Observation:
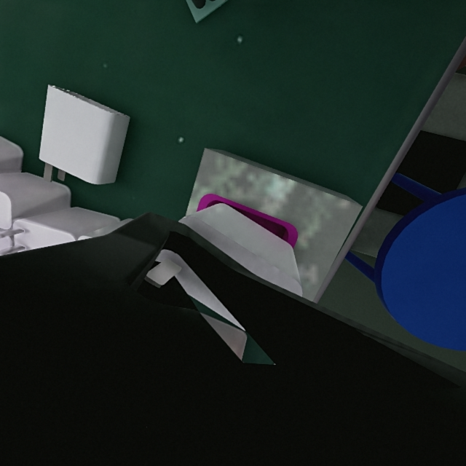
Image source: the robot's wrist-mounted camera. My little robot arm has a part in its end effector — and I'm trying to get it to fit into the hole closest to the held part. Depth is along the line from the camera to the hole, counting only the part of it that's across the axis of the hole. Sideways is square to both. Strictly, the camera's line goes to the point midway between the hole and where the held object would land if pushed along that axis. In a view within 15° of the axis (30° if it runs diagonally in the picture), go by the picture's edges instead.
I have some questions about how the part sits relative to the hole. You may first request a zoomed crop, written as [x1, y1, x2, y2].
[140, 120, 370, 350]
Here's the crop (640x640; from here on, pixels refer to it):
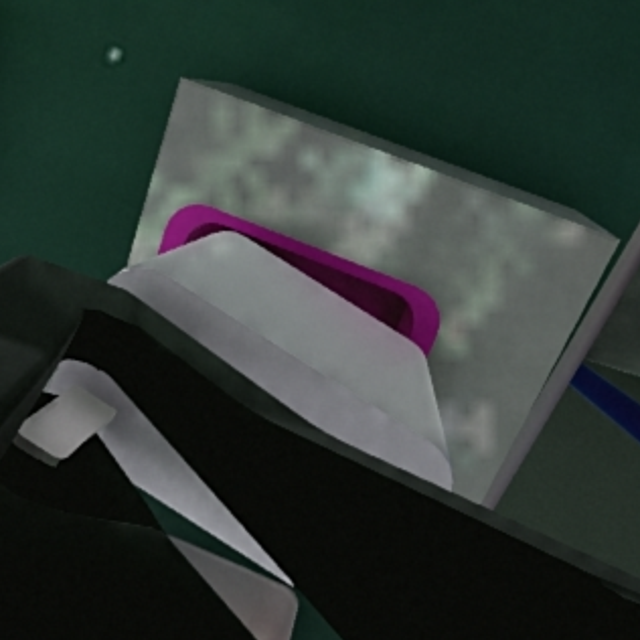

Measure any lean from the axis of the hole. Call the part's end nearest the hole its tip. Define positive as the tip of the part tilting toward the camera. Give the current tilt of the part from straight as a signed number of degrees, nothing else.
-5

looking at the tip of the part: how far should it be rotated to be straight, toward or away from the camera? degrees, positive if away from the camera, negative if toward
-5°

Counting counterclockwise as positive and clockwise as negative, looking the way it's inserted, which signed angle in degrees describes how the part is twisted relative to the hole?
-11°

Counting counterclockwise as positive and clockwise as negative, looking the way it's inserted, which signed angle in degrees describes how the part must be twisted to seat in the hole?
11°
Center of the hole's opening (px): [284, 316]
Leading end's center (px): [291, 345]
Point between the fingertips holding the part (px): [42, 340]
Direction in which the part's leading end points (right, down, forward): [0.16, -0.20, 0.97]
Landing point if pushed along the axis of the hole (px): [301, 325]
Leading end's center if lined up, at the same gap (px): [272, 336]
